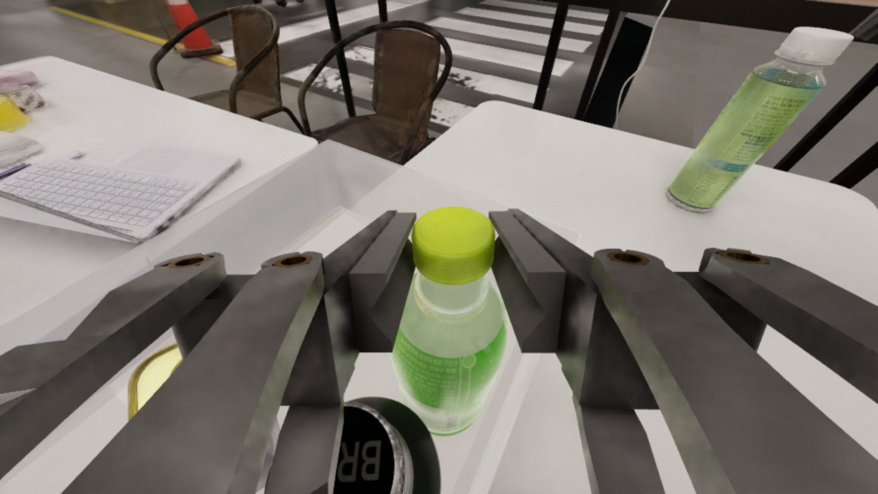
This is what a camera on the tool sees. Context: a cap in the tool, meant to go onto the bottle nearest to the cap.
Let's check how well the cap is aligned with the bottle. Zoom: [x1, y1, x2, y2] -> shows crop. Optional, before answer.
[370, 220, 490, 340]
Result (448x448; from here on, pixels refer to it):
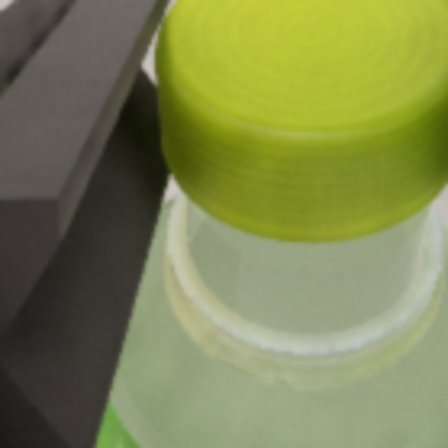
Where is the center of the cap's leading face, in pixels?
(311,129)
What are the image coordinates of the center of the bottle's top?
(310,166)
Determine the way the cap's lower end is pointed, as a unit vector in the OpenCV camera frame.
[0.04, 0.74, 0.67]
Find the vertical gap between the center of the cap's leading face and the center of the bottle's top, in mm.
2.8 mm
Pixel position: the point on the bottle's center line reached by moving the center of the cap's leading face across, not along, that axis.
(312,149)
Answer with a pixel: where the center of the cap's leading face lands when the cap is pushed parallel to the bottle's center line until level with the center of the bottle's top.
(309,146)
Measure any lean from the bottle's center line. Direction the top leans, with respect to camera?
Away from the camera.
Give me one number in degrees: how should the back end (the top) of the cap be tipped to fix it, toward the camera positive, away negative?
+6°
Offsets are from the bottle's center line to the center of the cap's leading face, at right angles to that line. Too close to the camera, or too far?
Too far.
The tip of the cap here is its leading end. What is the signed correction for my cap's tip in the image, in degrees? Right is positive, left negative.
-4°
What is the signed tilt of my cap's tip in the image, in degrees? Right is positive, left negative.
4°
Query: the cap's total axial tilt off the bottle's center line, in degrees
7 degrees
